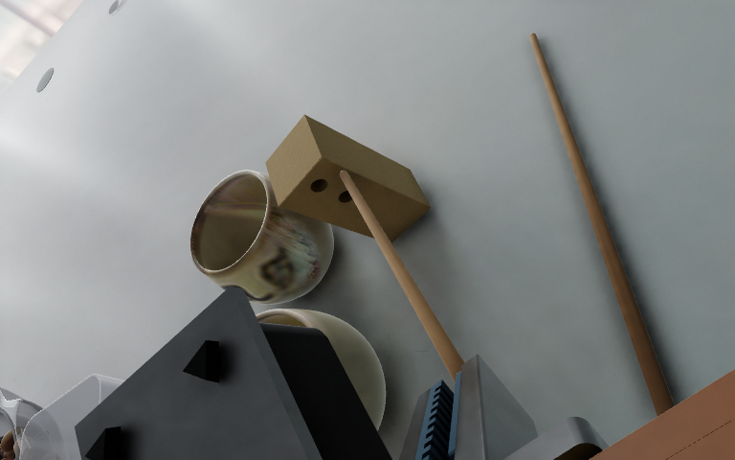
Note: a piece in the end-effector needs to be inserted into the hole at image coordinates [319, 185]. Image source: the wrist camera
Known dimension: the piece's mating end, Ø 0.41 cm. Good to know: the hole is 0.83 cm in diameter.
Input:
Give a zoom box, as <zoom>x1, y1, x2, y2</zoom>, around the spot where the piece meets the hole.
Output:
<zoom>290, 120, 390, 220</zoom>
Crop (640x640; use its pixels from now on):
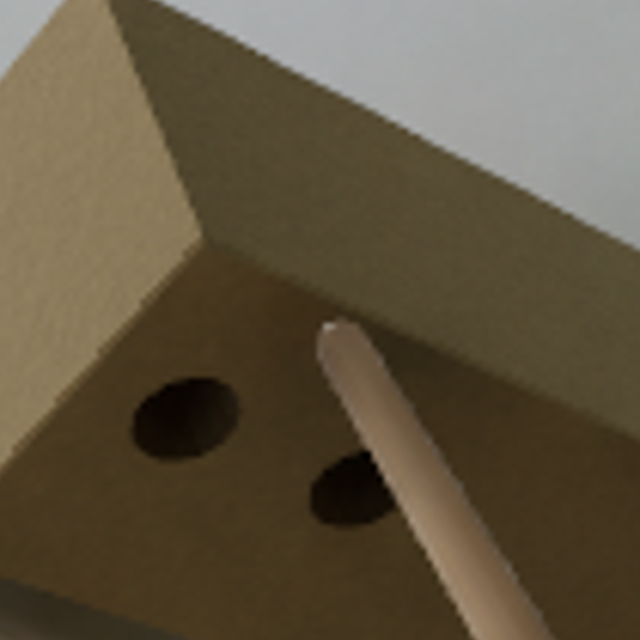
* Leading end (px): (334, 333)
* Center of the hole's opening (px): (186, 419)
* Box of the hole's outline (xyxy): [130, 377, 241, 461]
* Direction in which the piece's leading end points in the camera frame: [-0.37, -0.65, 0.67]
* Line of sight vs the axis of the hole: 47.0°
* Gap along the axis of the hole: 2 mm
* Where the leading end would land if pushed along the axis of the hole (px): (325, 313)

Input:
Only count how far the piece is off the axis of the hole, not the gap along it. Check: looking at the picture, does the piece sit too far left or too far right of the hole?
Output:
Too far right

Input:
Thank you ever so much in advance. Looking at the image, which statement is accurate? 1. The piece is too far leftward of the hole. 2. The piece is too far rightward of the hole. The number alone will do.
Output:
2

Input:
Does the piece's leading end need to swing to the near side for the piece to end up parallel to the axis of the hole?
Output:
Yes

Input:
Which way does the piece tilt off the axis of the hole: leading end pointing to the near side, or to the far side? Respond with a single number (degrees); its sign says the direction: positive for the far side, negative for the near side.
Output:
6.4

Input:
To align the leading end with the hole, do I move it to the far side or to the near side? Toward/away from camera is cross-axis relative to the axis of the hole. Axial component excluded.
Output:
Far side

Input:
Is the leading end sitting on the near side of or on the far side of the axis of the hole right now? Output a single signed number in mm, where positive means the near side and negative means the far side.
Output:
5

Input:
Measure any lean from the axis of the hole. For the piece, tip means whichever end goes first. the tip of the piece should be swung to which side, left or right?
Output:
right

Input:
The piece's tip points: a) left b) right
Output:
a
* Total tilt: 7.7°
